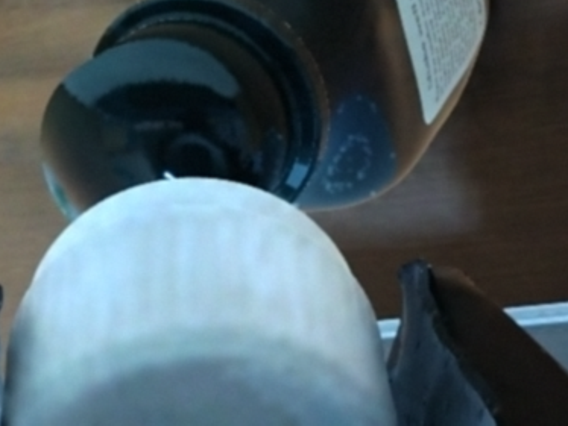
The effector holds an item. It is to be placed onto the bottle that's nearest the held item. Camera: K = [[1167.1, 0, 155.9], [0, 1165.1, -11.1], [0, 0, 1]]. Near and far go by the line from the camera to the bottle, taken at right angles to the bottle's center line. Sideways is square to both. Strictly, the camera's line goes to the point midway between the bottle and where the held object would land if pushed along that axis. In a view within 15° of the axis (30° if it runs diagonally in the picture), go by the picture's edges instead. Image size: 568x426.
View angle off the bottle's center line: 35.1 deg
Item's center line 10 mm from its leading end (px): (196, 399)
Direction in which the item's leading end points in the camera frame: [0.00, -0.34, 0.94]
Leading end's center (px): (192, 322)
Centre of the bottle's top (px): (140, 163)
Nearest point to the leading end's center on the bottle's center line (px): (56, 235)
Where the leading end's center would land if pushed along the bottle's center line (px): (261, 236)

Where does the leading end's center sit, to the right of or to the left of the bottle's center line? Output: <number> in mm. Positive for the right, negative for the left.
13.9
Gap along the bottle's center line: 17.3 mm
